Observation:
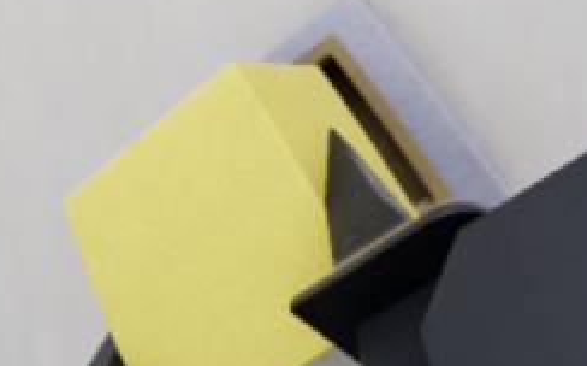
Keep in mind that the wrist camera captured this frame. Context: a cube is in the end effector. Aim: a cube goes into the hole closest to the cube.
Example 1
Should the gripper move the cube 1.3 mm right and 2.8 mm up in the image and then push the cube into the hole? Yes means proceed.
No. Swing the cube's tail end 4 degrees right and 3 degrees down in the image, pivoting on its leading end. Then make that move, and slide it straight in.
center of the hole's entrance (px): (312, 176)
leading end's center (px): (296, 195)
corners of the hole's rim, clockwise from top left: (199, 152), (330, 51), (440, 203), (294, 300)
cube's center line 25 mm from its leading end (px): (264, 215)
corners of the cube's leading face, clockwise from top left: (183, 166), (318, 63), (431, 230), (273, 330)
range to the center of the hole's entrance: 19.2 cm
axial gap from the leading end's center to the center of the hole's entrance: 14.8 mm
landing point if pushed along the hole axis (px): (308, 183)
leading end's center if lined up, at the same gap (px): (300, 187)
